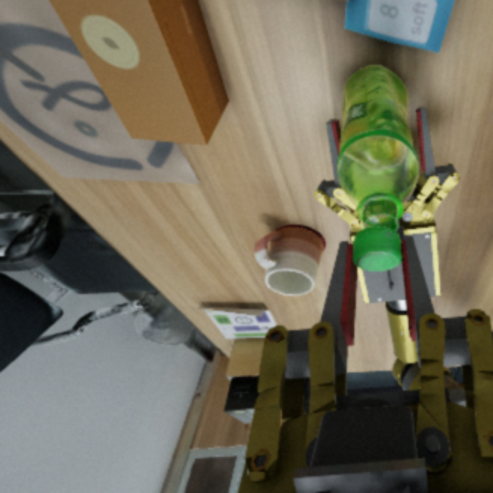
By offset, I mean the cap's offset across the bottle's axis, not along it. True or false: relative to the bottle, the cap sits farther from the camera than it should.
False
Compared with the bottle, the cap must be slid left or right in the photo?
Right
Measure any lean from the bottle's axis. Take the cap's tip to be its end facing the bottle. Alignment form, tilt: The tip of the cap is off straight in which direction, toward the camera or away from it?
The tip is off straight by 10° toward the camera.
